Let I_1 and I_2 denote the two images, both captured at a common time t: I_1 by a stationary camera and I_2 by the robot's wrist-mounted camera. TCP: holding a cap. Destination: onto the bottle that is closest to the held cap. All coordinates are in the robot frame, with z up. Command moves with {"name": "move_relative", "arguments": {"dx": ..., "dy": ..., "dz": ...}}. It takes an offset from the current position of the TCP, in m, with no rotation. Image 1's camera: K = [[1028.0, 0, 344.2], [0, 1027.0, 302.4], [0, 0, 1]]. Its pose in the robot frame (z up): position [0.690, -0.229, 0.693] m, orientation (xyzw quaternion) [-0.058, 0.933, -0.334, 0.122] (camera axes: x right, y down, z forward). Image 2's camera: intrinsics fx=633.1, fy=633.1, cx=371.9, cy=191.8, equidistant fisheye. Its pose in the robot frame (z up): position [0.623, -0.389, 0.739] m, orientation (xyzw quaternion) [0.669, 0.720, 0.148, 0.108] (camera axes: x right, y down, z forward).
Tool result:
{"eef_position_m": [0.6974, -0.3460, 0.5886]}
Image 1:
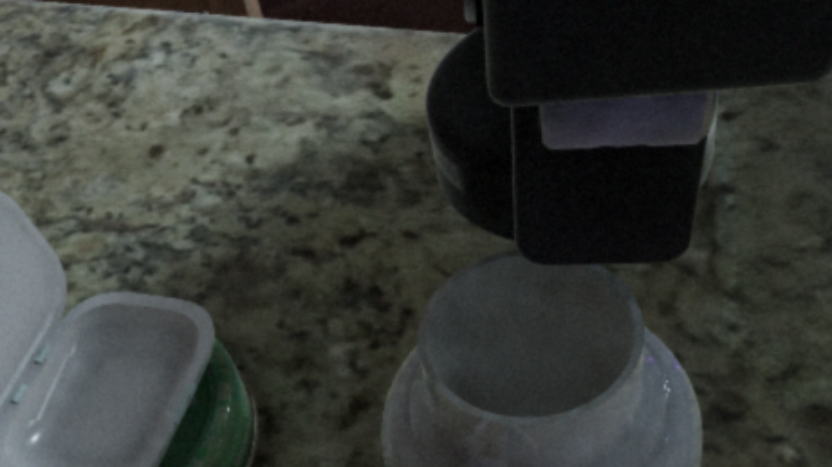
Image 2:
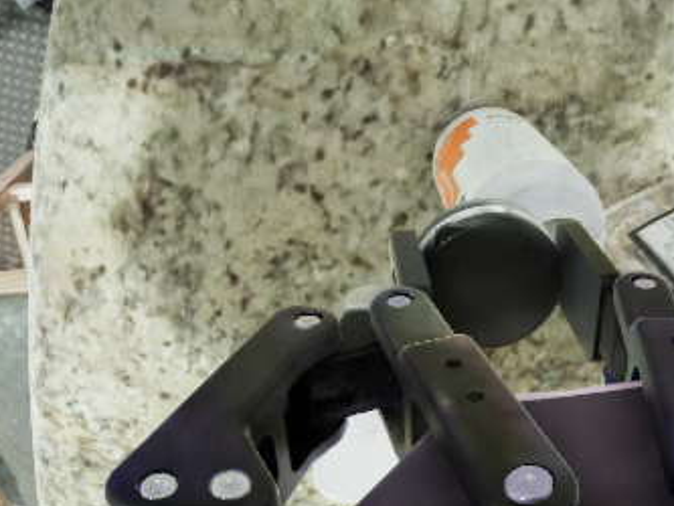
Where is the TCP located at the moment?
[0.6974, -0.3460, 0.5886]
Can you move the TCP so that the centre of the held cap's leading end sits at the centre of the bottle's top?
{"name": "move_relative", "arguments": {"dx": 0.0047, "dy": 0.0262, "dz": -0.0097}}
